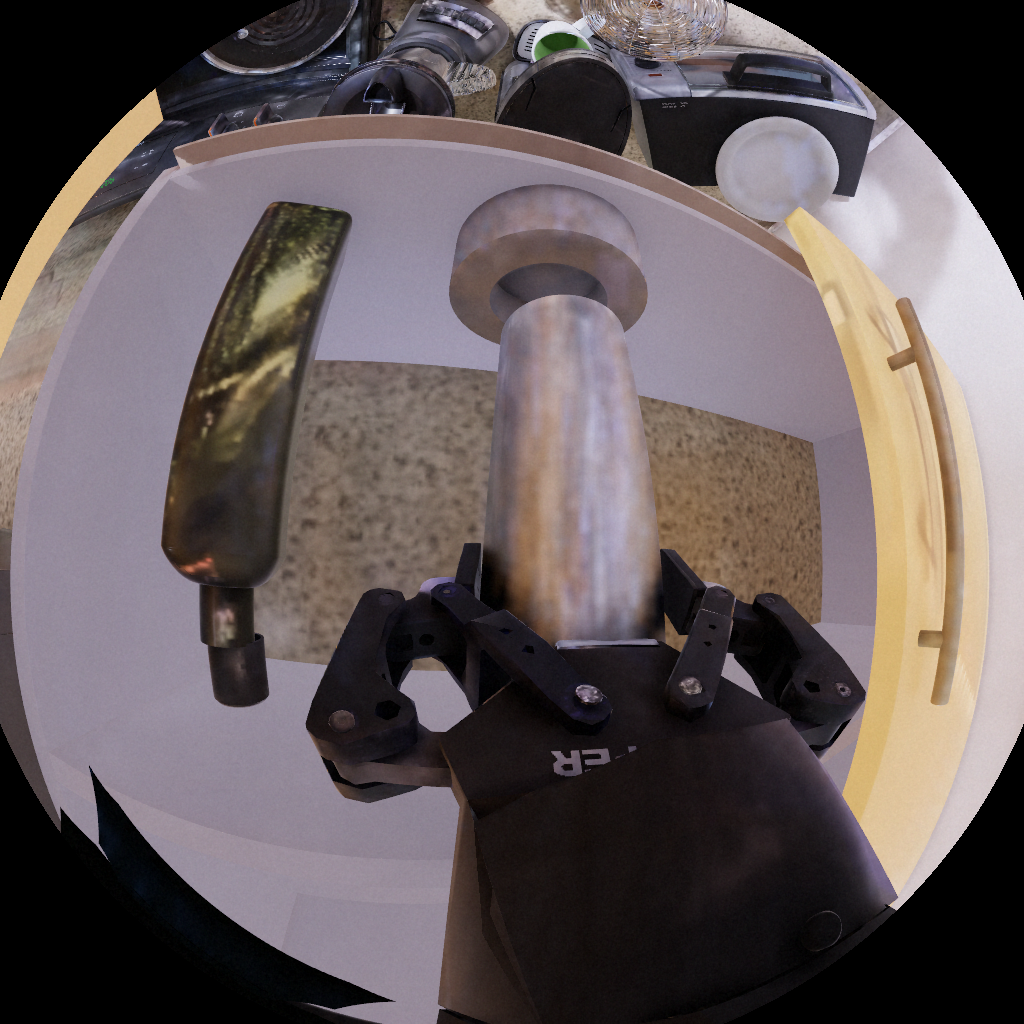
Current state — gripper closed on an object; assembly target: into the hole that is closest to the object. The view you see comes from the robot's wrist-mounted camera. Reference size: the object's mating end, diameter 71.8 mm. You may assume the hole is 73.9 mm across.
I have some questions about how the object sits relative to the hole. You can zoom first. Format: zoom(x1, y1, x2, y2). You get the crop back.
zoom(230, 170, 780, 720)
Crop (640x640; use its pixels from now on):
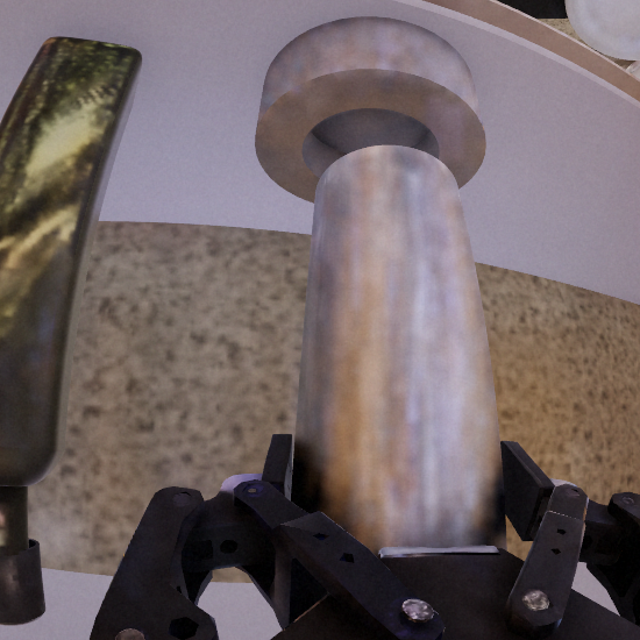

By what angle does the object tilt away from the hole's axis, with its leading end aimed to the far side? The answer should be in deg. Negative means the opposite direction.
10.2

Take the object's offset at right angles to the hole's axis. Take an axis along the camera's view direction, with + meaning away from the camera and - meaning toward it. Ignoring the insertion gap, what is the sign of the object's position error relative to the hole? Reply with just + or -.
-

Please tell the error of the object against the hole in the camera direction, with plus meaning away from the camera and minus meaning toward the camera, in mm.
-6.7 mm
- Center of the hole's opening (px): [370, 154]
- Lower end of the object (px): [387, 197]
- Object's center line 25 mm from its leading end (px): [389, 236]
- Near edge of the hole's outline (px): [368, 108]
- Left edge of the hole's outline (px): [302, 157]
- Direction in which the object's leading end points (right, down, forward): [0.03, -0.95, 0.31]
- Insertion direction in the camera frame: [0.03, -0.99, 0.14]
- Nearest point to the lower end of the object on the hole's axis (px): [371, 204]
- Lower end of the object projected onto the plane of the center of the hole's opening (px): [385, 146]
